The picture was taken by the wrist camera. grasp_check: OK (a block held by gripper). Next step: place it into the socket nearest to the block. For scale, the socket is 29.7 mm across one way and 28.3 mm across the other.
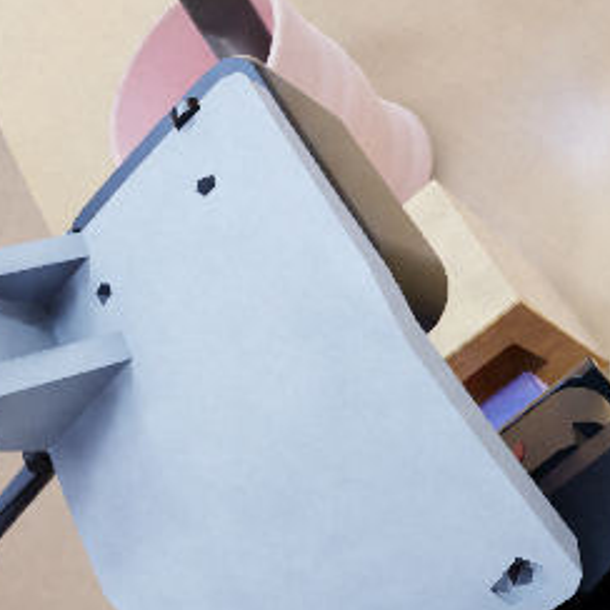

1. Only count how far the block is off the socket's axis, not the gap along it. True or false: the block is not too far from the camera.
False
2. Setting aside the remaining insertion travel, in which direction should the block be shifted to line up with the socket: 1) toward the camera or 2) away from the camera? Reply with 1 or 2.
1
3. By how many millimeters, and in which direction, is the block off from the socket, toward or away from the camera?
5.6 mm away from the camera
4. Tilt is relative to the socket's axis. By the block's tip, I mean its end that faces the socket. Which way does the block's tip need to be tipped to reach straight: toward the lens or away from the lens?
Toward the lens, by 6°.
